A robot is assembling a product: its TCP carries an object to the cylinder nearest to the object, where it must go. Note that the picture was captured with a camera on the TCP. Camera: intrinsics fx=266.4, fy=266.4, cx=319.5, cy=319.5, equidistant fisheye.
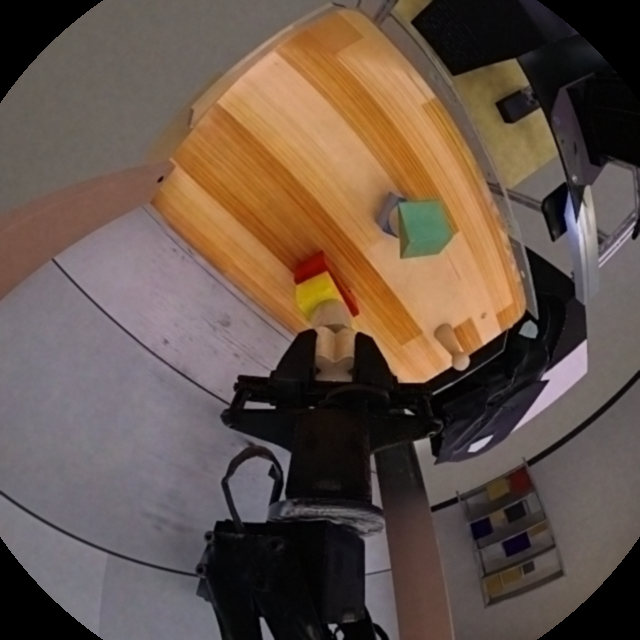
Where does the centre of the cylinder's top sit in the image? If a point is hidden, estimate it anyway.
[334, 340]
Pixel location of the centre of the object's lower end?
[335, 342]
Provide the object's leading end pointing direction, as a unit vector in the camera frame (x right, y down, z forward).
[0.07, -0.60, 0.80]
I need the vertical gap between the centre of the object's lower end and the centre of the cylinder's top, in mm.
4.1
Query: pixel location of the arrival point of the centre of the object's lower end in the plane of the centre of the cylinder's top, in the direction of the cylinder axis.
[334, 338]
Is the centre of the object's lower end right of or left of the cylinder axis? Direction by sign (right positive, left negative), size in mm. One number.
0.5
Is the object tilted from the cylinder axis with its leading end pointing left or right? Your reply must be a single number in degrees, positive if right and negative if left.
7
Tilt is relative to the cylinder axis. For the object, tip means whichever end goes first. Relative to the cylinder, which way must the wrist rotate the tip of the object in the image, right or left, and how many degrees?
Left, 7 degrees
